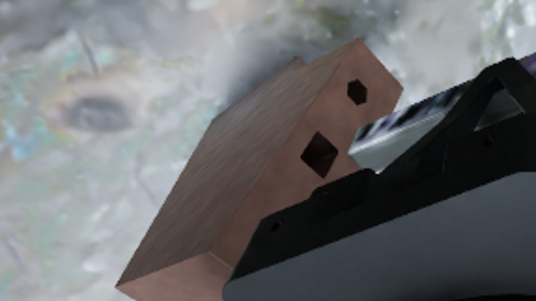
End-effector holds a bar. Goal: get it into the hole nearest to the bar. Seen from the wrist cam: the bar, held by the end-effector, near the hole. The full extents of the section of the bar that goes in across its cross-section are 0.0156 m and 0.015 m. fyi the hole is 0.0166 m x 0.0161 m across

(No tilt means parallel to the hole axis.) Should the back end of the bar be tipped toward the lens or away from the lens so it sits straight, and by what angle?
Toward the lens, 8°
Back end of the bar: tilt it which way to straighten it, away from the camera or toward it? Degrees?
Toward the camera, 8°
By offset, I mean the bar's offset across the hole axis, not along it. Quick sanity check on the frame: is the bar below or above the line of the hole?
Below
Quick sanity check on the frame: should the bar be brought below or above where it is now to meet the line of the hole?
Above
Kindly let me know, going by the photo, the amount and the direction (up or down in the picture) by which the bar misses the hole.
Down, 6.2 mm
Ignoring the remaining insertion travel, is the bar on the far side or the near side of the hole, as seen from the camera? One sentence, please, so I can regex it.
It is on the near side.
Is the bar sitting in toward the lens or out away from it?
in
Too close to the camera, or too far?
Too close.
